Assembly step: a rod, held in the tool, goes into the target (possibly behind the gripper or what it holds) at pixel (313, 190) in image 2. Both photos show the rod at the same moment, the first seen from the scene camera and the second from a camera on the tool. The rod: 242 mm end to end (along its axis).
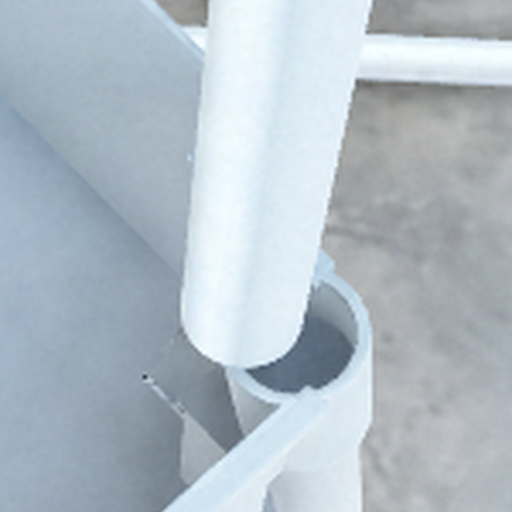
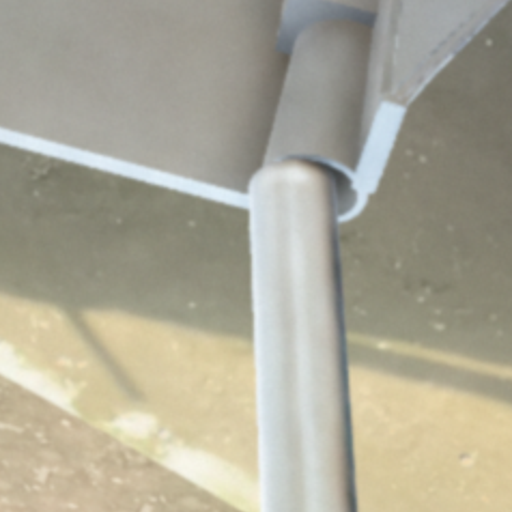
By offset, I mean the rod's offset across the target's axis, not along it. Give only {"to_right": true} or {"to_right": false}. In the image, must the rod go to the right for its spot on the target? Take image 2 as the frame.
{"to_right": true}
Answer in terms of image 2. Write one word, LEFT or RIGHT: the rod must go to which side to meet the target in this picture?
RIGHT
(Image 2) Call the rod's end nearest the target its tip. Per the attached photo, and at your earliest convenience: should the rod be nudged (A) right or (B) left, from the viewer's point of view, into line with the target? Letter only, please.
A
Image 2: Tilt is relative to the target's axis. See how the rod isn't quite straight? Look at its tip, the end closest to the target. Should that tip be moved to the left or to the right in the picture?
Right
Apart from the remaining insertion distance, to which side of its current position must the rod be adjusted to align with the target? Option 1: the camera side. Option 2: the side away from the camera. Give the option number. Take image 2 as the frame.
2
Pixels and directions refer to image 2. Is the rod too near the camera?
Yes
